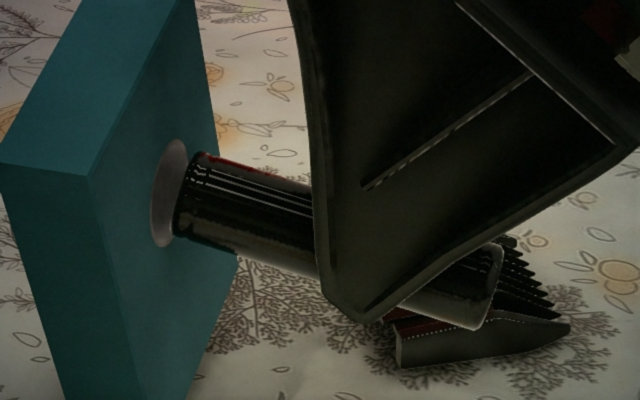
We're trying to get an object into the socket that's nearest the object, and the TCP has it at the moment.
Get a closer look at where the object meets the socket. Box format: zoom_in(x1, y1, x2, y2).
zoom_in(120, 60, 350, 290)
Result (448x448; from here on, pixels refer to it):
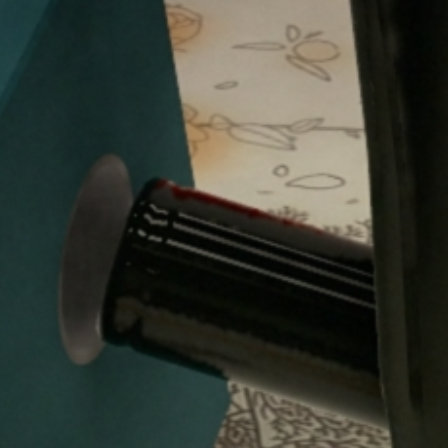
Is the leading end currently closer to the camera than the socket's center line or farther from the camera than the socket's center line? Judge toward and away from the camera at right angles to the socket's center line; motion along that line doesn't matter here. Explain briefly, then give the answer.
Leading end at (121, 256), socket at (96, 259)
Gap along the axis ≈ 3.2 mm
Pushed straight in, it lands at (92, 252)
Its miss has a component of 5.4 px closer to the camera
Scale that way ≈ 3.05 px/mm
Offset = 5.4 / 3.05 = 1.8 mm
Final answer: Closer
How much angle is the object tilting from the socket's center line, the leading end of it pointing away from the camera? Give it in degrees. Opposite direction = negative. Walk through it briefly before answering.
If it were straight, the object would be seen about 72° from end-on
It's seen about 84° from end-on
Its back end leans 84 - 72 = 12° farther from the camera, so its leading end points closer to the camera
Final answer: -12
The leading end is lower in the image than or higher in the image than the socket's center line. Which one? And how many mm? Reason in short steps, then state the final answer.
Leading end at (121, 256), socket at (96, 259)
Gap along the axis ≈ 3.2 mm
Pushed straight in, it lands at (92, 252)
Its miss has a component of 7.0 px up in the image
Scale that way ≈ 9.4 px/mm
Offset = 7.0 / 9.4 = 0.7 mm
Final answer: 0.7 mm higher
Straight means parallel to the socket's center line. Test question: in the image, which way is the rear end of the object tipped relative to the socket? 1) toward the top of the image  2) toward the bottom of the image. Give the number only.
2
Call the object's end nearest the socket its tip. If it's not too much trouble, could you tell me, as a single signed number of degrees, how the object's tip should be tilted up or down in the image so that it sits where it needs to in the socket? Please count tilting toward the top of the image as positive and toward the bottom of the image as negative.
-9°
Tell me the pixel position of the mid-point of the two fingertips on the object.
(389, 364)
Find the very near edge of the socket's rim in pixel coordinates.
(65, 255)
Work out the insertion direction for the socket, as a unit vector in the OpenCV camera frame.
[-0.96, -0.15, 0.23]
